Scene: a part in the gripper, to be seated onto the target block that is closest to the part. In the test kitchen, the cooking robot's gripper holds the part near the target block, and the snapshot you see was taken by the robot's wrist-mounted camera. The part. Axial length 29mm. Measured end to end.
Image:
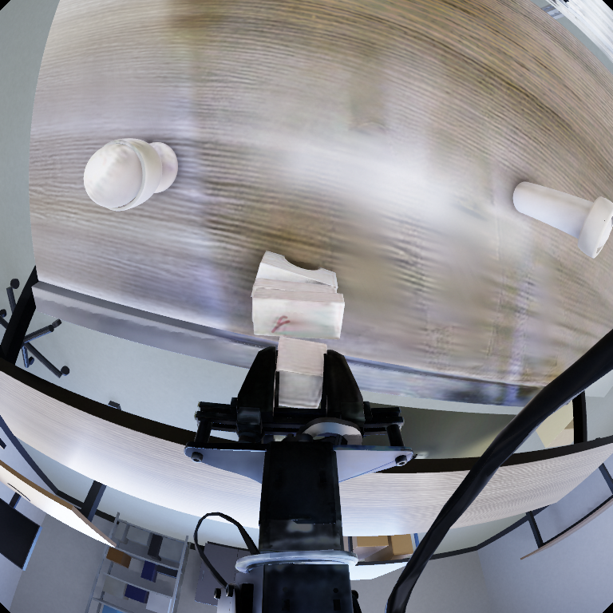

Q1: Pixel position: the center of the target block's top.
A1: (297, 320)
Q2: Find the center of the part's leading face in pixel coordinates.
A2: (298, 357)
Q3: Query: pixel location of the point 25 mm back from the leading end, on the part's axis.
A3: (298, 386)
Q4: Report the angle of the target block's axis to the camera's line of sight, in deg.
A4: 32°
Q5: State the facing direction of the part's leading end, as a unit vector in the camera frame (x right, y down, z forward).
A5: [-0.01, -0.51, 0.86]
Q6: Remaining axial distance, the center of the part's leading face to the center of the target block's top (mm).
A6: 22.6 mm
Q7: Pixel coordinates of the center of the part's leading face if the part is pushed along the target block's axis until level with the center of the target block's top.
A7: (300, 336)
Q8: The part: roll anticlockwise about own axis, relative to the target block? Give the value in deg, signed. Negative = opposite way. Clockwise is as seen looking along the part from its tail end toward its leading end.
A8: -9
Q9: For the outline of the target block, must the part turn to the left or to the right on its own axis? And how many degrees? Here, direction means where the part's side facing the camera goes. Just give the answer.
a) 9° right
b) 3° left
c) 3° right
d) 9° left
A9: d
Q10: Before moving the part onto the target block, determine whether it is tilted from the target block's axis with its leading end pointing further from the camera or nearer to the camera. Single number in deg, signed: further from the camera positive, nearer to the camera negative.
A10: -1
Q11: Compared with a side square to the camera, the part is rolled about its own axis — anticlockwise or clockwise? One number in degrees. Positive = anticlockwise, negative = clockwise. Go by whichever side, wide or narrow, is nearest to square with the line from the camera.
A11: -10
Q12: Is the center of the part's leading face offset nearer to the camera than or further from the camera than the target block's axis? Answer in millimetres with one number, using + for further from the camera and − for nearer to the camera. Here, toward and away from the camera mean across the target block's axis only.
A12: +13.0
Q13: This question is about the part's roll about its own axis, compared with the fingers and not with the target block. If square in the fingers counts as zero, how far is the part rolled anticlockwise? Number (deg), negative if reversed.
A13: -9
